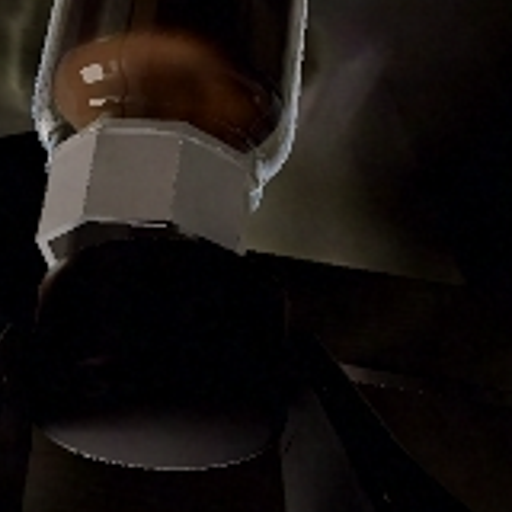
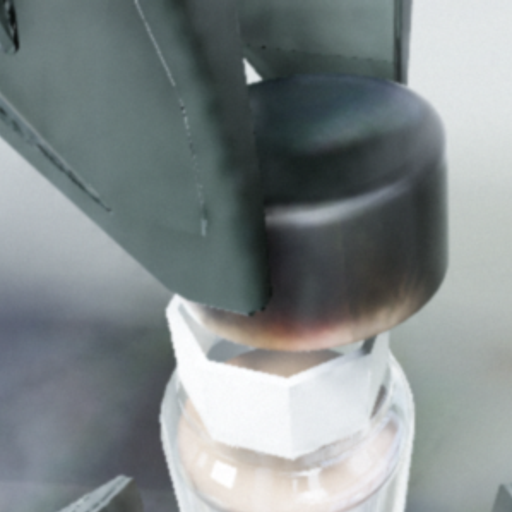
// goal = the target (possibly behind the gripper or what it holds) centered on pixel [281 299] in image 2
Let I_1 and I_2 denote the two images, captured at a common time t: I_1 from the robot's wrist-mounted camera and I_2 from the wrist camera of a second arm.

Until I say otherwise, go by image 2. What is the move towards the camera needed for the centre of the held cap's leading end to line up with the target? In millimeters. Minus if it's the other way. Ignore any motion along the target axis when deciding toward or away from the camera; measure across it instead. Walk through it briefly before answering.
Image 2: leading end at (311,263), target at (281,299)
Image 1: leading end at (162,304), target at (140,265)
Let g be the gap along the axis, d the offset away from image 2's camera, and s the offset to the right in image 2
s ≈ 4.4 mm
In image 2 it looks 4.7 mm out along the axis: 0.72 g + 0.7 d - 0.02 s = 4.7
In image 1 it looks 5.2 mm out along the axis: 0.91 g - 0.21 d + 0.35 s = 5.2
Solving: g = 4.5 mm, d = 2.2 mm
=> 2.2
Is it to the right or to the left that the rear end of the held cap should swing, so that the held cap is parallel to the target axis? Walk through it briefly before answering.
Leading end at (311,263)
10 mm back along its center line: (303,198)
If it were straight, that would be at (310,203)
The difference has a component of 7.0 px to the left
At about 7.87 px/mm, that's 7.0 / 7.87 = 0.9 mm
Its rear end leans asin(0.9 / 10) = 5° that way, so its leading end points to the right
=> right
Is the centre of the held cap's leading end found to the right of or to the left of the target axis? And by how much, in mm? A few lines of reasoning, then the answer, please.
Leading end at (311,263), target at (281,299)
Gap along the axis ≈ 4.5 mm
Pushed straight on, it lands at (311,287)
Its miss has a component of 31.3 px to the right
Scale that way ≈ 7.19 px/mm
Offset = 31.3 / 7.19 = 4.4 mm
=> right, 4.4 mm
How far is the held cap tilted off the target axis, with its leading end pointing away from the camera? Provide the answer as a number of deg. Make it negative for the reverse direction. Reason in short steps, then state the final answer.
If it were straight, the held cap would be seen about 48° from end-on
It's seen about 55° from end-on
Its rear end leans 55 - 48 = 7° further from the camera, so its leading end points nearer to the camera
=> -7
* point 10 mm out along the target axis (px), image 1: (130,328)
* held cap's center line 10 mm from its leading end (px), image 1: (158,365)
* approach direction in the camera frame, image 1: [0.16, -0.91, 0.38]
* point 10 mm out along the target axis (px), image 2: (277,243)
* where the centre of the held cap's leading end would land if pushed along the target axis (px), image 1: (166,277)
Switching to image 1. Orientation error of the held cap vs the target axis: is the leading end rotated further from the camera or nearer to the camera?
further
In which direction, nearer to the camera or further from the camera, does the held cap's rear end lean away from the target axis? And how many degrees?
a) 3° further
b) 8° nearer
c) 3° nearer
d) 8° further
b
